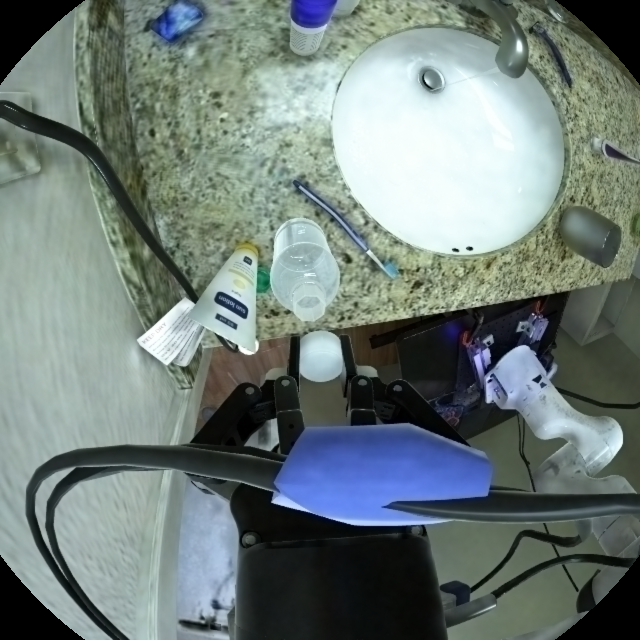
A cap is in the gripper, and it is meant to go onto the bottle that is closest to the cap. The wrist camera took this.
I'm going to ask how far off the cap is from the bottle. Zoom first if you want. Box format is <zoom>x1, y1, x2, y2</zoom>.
<zoom>270, 260, 390, 380</zoom>
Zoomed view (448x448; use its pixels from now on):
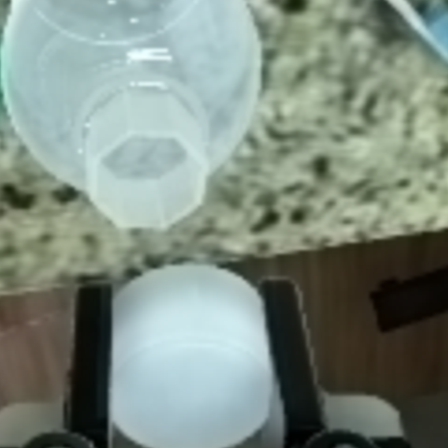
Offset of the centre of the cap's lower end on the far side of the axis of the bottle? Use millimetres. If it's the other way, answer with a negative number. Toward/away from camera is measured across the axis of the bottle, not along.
14.6
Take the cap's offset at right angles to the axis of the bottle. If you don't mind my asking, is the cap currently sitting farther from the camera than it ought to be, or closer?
farther
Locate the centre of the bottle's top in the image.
[148, 181]
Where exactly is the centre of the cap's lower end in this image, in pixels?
[186, 326]
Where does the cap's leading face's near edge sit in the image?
[175, 263]
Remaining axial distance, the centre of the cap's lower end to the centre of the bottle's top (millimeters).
26.3 mm
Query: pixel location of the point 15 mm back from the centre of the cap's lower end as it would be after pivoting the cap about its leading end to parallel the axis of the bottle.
[197, 385]
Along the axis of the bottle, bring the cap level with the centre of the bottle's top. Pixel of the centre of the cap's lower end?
[170, 240]
